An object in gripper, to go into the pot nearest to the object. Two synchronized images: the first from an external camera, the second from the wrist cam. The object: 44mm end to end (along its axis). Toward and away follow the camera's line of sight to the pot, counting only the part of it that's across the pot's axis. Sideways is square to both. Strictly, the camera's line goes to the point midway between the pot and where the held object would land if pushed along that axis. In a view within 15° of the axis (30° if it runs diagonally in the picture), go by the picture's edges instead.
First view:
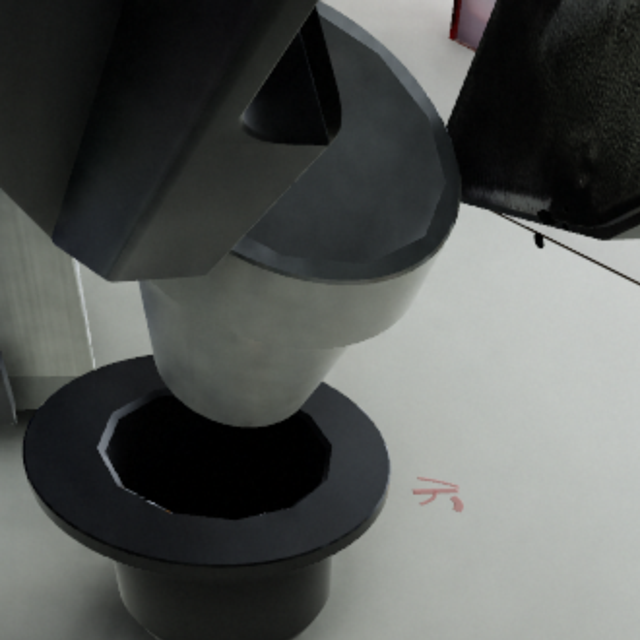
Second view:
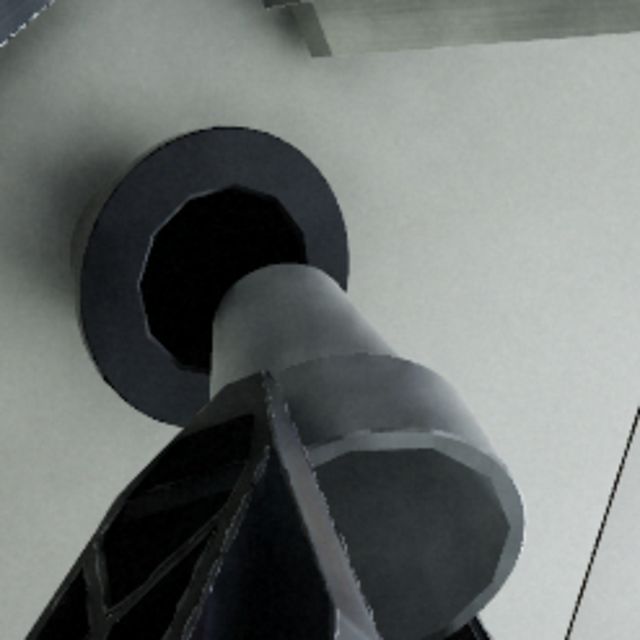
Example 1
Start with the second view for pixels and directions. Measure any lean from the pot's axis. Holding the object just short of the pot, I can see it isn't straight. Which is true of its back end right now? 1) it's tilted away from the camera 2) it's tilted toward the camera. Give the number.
2

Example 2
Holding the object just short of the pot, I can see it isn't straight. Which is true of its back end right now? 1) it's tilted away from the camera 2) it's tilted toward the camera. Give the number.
2

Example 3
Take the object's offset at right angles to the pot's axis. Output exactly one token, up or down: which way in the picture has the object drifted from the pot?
down

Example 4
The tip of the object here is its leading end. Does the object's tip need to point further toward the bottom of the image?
Yes

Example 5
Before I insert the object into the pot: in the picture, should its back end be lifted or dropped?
Lifted

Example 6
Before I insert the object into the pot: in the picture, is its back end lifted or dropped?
Dropped
